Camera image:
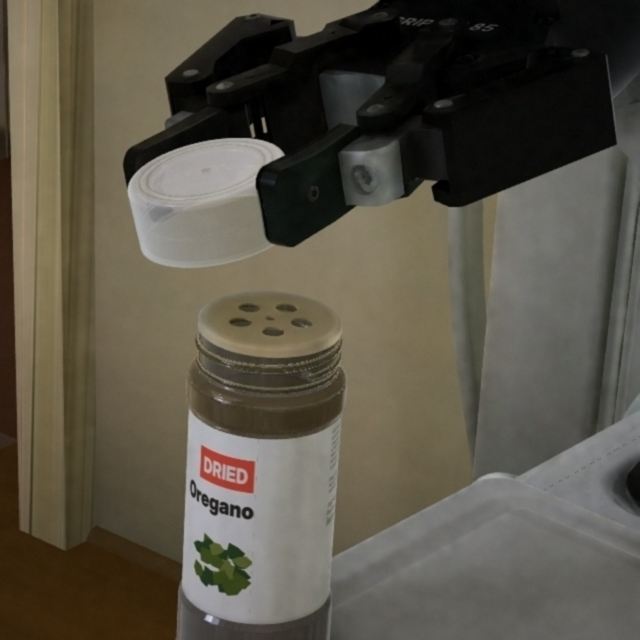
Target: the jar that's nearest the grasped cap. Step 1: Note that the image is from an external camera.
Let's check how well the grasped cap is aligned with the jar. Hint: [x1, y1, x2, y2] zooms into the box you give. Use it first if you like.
[50, 160, 430, 540]
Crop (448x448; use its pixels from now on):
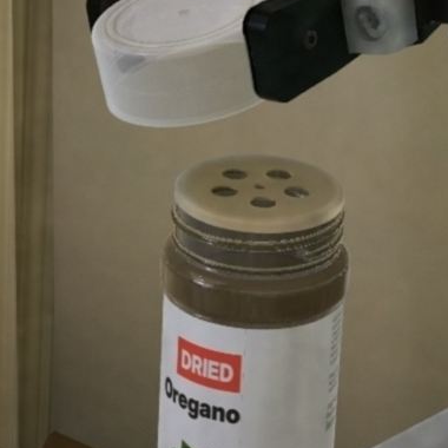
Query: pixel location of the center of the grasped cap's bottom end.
(199, 83)
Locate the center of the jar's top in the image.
(259, 185)
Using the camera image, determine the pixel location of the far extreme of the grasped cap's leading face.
(201, 44)
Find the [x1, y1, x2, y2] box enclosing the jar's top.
[175, 152, 343, 221]
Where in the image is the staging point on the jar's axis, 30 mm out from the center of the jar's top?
(265, 65)
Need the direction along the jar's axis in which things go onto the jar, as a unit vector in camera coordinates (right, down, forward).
[-0.05, 0.91, 0.41]
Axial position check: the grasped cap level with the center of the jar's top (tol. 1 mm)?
No
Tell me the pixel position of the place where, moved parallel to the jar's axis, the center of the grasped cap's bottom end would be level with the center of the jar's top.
(196, 171)
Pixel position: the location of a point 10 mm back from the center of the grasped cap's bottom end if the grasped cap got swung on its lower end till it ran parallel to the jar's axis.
(201, 42)
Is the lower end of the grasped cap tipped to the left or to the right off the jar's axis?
Right
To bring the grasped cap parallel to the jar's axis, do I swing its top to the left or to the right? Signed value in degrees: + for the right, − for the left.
14
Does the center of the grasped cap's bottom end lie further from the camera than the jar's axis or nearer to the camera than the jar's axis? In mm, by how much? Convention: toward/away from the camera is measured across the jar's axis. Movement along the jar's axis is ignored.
6.8 mm further
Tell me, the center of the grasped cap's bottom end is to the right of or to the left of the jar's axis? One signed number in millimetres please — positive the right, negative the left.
-14.8
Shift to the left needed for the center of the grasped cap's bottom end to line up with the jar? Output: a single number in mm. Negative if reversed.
-14.8
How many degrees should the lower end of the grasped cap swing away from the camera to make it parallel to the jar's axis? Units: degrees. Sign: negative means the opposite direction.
-3
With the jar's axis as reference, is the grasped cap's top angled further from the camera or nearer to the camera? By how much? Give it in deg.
3 degrees nearer
